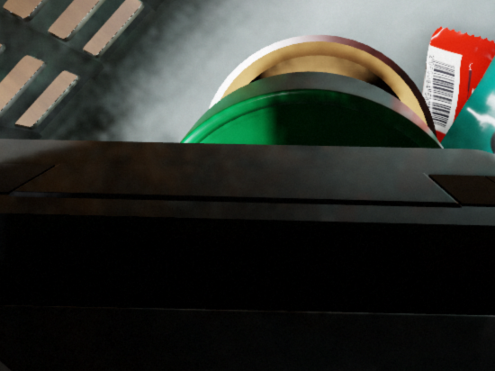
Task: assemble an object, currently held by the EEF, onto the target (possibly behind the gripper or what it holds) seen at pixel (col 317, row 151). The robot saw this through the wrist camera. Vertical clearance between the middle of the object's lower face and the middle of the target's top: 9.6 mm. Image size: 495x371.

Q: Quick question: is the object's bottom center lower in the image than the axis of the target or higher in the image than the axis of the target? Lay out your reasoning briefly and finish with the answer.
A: Bottom at x=308, y=216, target at x=317, y=151
Gap along the axis ≈ 9.6 mm
Pushed straight on, it lands at x=309, y=212
Its miss has a component of 60.8 px down in the image
Scale that way ≈ 4.07 px/mm
Offset = 60.8 / 4.07 = 14.9 mm
Answer: Lower

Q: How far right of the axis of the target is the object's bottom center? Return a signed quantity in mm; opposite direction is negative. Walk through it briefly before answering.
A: Bottom at x=308, y=216, target at x=317, y=151
Gap along the axis ≈ 9.6 mm
Pushed straight on, it lands at x=309, y=212
Its miss has a component of 8.4 px left
Scale that way ≈ 4.05 px/mm
Offset = 8.4 / 4.05 = 2.1 mm
Answer: -2.1
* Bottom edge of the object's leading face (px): x=310, y=346
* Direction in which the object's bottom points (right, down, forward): [0.09, -0.21, 0.97]
